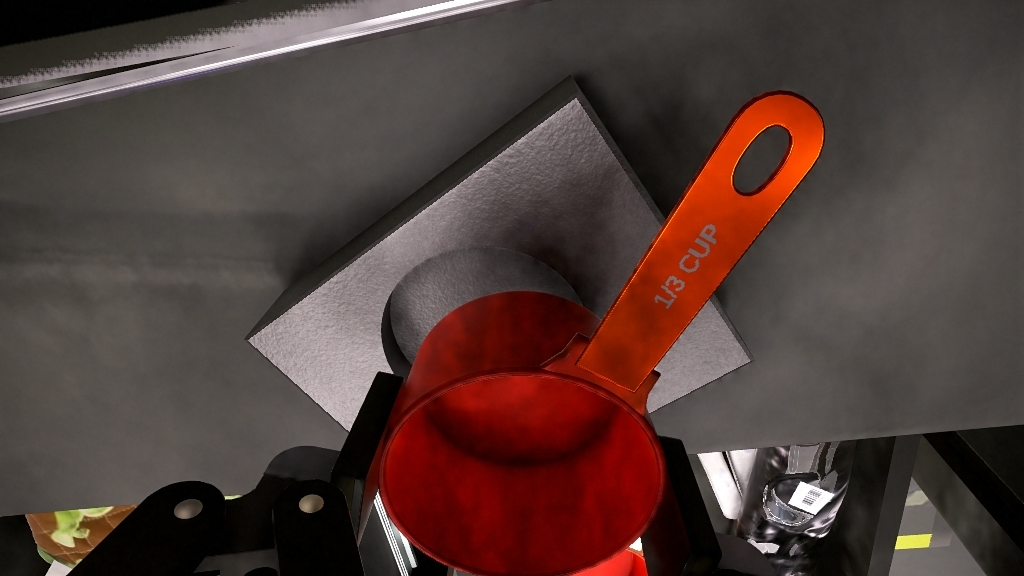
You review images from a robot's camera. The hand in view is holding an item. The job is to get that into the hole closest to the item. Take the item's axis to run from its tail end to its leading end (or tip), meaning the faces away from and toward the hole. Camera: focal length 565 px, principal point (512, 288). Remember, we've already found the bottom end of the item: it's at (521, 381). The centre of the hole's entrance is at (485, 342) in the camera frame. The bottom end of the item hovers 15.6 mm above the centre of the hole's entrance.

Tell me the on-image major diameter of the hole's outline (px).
209 px
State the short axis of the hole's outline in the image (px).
176 px
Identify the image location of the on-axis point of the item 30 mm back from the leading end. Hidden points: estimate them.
(521, 457)
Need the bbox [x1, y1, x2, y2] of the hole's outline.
[381, 246, 590, 422]
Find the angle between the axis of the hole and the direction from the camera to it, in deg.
33 degrees
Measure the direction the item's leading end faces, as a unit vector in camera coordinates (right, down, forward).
[0.01, -0.46, 0.89]
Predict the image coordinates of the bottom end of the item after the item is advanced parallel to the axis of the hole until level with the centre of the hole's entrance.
(521, 350)
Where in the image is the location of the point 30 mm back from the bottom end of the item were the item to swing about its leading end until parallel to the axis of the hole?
(518, 458)
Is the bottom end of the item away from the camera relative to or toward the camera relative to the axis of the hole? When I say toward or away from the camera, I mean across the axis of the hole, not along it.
Away
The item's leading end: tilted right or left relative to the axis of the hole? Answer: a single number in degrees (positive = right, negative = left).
-1
